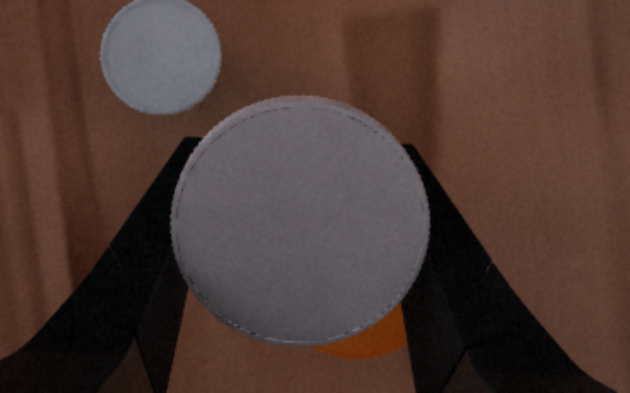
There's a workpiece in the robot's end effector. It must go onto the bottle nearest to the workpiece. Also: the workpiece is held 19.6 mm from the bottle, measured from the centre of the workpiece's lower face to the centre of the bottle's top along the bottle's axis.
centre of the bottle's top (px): (360, 265)
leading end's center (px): (298, 217)
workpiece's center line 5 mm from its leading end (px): (299, 226)
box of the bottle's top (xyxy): [266, 171, 452, 359]
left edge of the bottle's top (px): (265, 267)
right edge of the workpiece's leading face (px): (423, 220)
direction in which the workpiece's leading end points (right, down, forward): [0.03, -0.19, 0.98]
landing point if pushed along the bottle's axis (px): (285, 202)

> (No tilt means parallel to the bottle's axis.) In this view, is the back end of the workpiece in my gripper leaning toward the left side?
Yes

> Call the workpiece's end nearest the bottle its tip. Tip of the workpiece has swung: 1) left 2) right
2

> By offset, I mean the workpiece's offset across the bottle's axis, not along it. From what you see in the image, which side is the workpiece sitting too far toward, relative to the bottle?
The left

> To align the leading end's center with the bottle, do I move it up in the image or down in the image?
down

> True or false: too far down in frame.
False

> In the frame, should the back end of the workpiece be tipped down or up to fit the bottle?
up

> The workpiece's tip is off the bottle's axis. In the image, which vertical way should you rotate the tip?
Down
